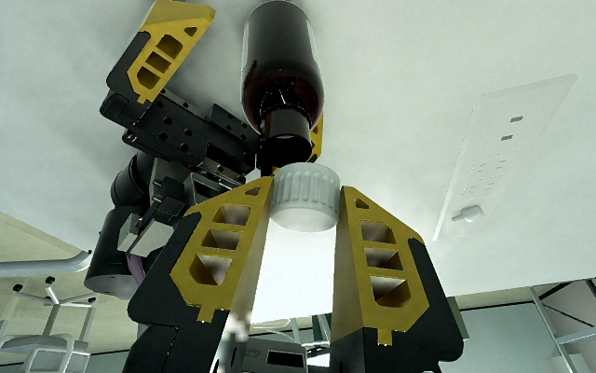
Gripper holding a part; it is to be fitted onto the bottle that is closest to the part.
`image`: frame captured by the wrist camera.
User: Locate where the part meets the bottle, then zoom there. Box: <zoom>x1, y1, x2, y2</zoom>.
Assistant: <zoom>230, 100, 370, 240</zoom>
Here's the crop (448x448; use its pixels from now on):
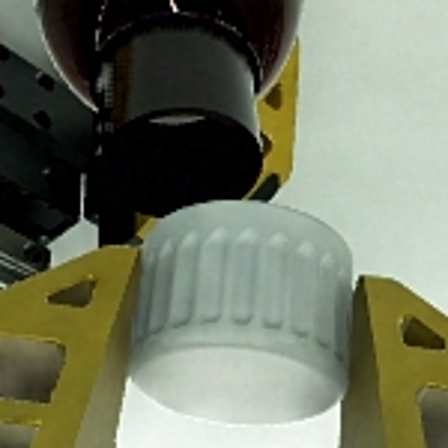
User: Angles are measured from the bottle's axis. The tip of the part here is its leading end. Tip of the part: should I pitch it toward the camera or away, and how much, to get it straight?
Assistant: Away, 4.9°
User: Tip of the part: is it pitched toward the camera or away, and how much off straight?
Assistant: Toward, 4.9°
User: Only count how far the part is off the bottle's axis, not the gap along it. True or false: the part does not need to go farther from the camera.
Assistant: False
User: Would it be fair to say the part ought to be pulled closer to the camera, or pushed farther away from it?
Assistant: pushed
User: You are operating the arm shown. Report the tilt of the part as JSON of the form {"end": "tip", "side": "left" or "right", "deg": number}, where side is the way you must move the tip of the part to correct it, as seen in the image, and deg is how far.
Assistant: {"end": "tip", "side": "left", "deg": 9.5}
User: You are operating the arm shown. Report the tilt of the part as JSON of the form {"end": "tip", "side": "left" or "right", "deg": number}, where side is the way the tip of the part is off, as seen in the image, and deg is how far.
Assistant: {"end": "tip", "side": "right", "deg": 9.5}
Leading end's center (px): (247, 259)
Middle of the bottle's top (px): (180, 167)
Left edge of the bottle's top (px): (97, 174)
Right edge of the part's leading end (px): (353, 265)
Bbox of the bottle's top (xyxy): [97, 107, 262, 219]
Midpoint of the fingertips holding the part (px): (247, 280)
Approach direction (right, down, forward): [-0.07, -0.81, 0.58]
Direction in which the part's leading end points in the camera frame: [0.09, -0.86, 0.50]
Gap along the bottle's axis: 20.0 mm
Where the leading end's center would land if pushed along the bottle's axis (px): (235, 155)
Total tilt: 10.7°
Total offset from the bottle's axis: 8.7 mm
